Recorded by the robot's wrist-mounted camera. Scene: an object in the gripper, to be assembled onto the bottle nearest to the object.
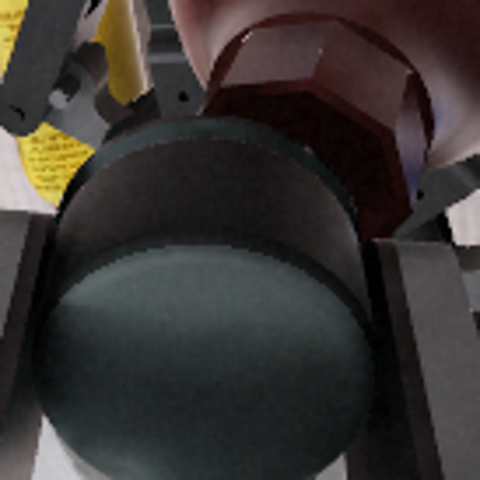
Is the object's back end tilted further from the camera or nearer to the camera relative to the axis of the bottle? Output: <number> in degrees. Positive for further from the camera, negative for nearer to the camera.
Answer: -7
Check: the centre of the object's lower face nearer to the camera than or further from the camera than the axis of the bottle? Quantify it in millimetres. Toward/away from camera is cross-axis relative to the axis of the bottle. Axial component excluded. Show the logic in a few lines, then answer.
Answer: Leading end at (206, 247), bottle at (292, 178)
Gap along the axis ≈ 8.0 mm
Pushed straight on, it lands at (227, 197)
Its miss has a component of 42.3 px further from the camera
Scale that way ≈ 7.72 px/mm
Offset = 42.3 / 7.72 = 5.5 mm
Final answer: Further, 5.5 mm
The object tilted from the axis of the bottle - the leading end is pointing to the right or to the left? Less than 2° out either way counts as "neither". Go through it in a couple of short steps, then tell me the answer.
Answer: Leading end at (206, 247)
10 mm back along its center line: (204, 319)
If it were straight, that would be at (174, 320)
The difference has a component of 27.3 px to the right
At about 11.51 px/mm, that's 27.3 / 11.51 = 2.4 mm
Its back end leans asin(2.4 / 10) = 14° that way, so its leading end points to the left
Final answer: Left
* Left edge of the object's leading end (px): (57, 207)
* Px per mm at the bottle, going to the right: 10.2
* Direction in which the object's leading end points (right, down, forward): [0.06, -0.41, 0.91]
